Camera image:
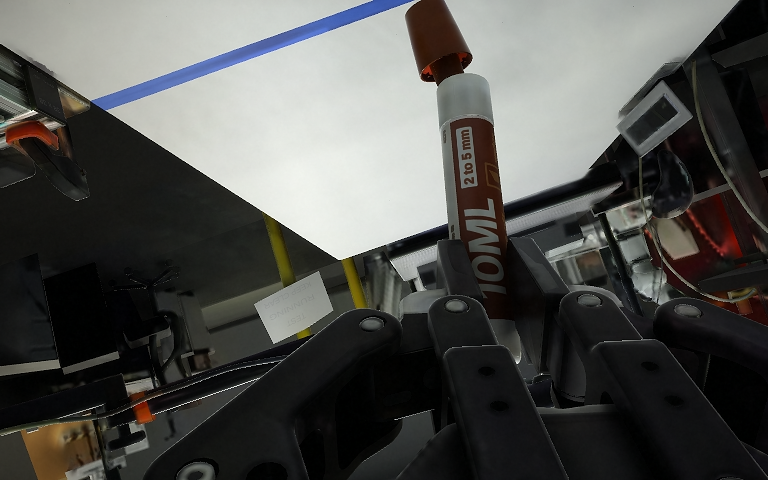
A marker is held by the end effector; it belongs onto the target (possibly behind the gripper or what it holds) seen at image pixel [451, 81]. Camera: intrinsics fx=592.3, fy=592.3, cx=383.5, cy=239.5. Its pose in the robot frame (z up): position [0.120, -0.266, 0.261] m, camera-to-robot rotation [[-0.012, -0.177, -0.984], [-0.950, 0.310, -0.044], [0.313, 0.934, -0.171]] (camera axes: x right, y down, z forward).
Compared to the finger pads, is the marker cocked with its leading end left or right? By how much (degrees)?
0 deg
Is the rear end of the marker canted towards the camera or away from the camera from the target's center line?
Towards
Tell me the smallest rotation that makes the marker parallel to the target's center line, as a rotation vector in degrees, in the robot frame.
[16, -12, 0]
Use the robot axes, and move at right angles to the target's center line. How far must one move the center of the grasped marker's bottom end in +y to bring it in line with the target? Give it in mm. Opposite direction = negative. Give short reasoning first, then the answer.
Move right ≈ -2.6 mm, along [0.25, -0.97, 0.00]
Move away from the camera ≈ 0.0 mm, along [-0.97, -0.25, 0.00]
y: -2.6 × -0.97 + 0.0 × -0.25 = 2.5 mm
Answer: 2.5
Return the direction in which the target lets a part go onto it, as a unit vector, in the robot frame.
[0.00, 0.00, -1.00]
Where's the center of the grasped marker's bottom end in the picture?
[462, 89]
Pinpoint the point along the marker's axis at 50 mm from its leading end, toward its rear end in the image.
[476, 225]
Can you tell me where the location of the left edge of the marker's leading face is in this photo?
[437, 95]
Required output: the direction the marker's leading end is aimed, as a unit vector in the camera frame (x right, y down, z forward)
[-0.04, -0.93, 0.37]
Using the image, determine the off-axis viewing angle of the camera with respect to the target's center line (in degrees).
68 deg
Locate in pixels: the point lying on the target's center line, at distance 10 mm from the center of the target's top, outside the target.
[461, 108]
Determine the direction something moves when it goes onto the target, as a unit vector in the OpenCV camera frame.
[-0.31, -0.93, 0.17]
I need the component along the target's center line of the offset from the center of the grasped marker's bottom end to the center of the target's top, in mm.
3.9 mm
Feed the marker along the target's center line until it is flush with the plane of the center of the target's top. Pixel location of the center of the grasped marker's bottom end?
[458, 78]
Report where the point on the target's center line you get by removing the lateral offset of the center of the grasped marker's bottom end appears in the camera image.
[455, 92]
